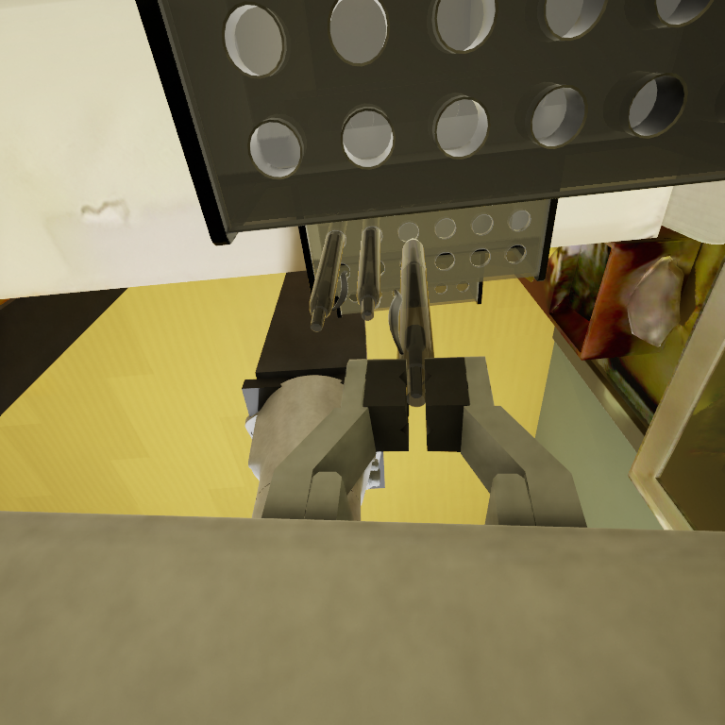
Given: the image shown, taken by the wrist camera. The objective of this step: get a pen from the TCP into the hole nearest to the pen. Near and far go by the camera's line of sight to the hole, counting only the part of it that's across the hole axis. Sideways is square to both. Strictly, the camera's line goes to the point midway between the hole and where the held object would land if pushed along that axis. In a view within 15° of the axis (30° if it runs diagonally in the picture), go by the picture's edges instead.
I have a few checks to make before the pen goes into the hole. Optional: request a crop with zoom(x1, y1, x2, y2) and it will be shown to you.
zoom(360, 190, 460, 290)
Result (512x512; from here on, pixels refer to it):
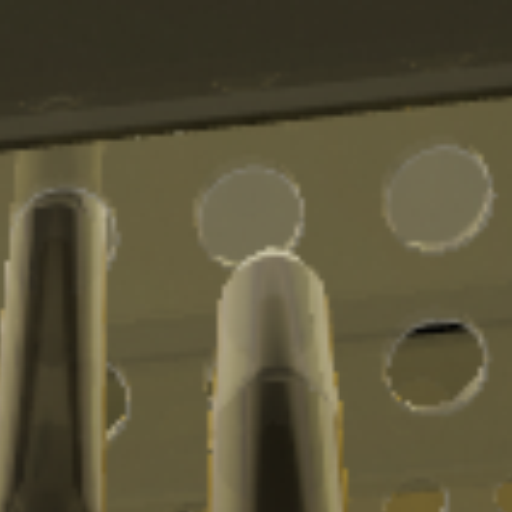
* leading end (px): [271, 264]
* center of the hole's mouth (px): [251, 221]
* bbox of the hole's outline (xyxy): [201, 170, 301, 270]
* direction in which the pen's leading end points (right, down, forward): [0.10, -0.51, 0.86]
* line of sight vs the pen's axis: 14.7°
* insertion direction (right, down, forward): [-0.02, -0.57, 0.82]
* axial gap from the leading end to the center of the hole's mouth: 16.4 mm
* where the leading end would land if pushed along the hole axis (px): [254, 213]
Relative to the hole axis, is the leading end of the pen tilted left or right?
right
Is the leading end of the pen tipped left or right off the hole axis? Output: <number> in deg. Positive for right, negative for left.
+4.5
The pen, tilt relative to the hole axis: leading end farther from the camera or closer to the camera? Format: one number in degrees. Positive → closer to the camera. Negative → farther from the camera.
-6.6
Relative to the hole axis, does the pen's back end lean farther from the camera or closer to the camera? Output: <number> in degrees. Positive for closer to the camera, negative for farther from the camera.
+6.6
